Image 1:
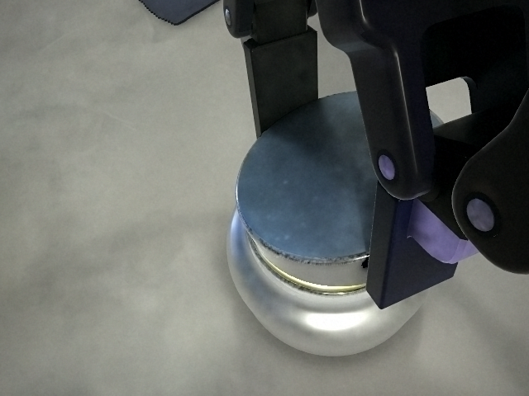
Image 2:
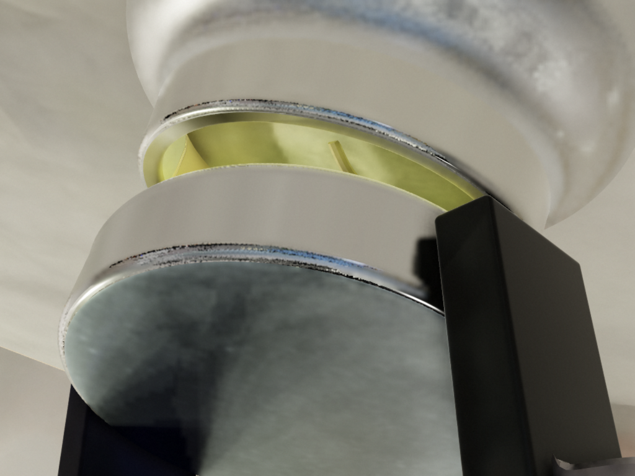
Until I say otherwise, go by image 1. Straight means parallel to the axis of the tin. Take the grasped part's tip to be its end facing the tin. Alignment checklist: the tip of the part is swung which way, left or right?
right

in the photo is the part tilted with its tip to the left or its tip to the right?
right

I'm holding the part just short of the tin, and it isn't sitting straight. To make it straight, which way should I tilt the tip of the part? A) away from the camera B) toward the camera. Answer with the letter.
A

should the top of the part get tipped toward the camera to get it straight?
yes

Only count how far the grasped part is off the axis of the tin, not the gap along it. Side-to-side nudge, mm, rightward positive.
-4.6 mm

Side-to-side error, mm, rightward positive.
4.6 mm
